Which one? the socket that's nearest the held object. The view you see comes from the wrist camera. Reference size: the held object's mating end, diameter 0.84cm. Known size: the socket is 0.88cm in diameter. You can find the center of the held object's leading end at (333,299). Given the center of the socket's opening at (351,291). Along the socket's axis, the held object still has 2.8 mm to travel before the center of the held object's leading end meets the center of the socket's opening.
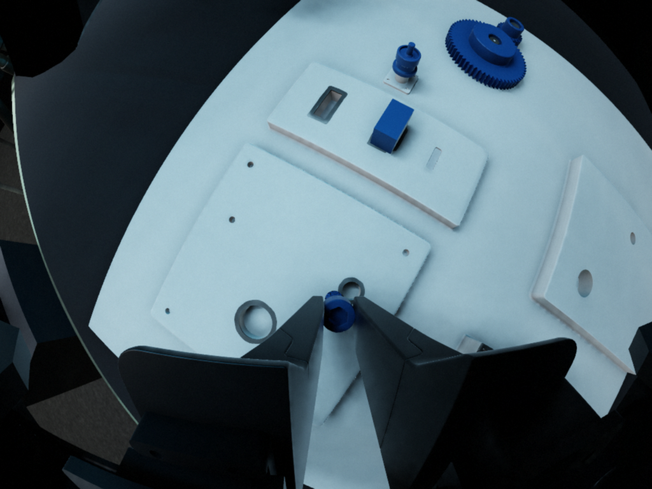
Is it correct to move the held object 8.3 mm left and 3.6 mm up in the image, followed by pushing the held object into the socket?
No. That move goes the wrong way. Swing the held object's tail end 4° left and 7° up in the image, pivoting on its leading end. Move the held object 8.3 mm right and 3.6 mm up in the image. Then slide it straight in.
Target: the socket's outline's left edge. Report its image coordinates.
(342,291)
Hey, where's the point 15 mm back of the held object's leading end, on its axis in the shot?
(336,306)
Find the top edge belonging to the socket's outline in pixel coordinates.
(351,281)
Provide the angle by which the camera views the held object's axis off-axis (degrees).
13°
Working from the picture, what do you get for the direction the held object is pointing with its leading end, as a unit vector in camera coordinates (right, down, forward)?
[-0.03, -0.02, 1.00]
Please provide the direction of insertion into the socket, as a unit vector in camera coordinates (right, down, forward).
[0.04, 0.10, 0.99]
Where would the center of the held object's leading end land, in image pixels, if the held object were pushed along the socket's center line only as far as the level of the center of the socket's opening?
(333,298)
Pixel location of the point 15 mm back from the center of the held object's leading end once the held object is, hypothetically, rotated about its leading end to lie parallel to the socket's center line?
(333,302)
